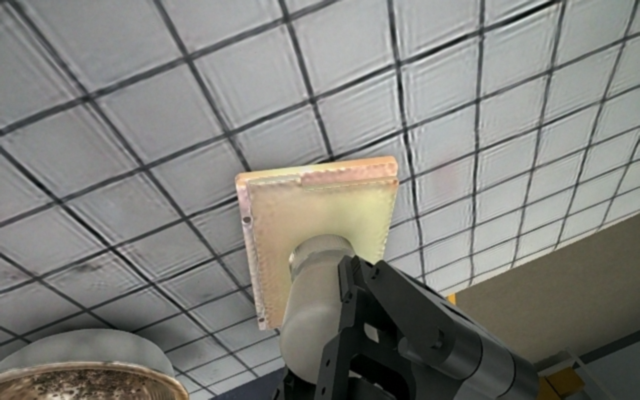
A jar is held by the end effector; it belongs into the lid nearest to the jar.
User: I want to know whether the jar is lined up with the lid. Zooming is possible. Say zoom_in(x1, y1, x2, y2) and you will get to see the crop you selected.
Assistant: zoom_in(240, 200, 440, 400)
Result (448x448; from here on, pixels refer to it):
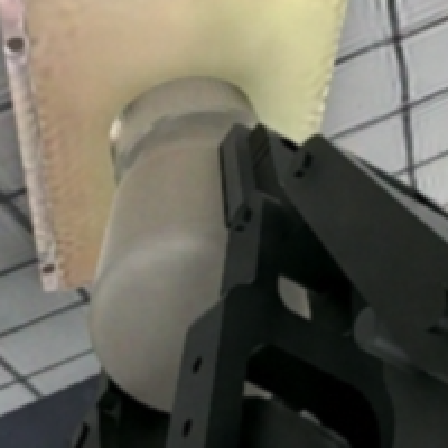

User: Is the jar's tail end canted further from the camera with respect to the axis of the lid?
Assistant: no

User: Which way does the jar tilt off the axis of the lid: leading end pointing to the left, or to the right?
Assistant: right

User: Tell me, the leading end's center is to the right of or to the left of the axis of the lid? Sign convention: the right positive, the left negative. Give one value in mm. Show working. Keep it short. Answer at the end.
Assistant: Leading end at (200, 192), lid at (192, 162)
Gap along the axis ≈ 10.8 mm
Pushed straight in, it lands at (191, 163)
Its miss has a component of 1.4 px to the left
Scale that way ≈ 3.37 px/mm
Offset = 1.4 / 3.37 = 0.4 mm
=> -0.4

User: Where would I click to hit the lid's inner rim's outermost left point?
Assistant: (124, 186)

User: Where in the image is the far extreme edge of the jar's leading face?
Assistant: (215, 253)

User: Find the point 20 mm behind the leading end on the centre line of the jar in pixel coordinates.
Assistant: (200, 235)

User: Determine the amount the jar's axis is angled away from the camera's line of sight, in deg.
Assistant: 32 deg

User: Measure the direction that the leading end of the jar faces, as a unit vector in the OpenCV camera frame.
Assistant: [0.04, -0.28, 0.96]
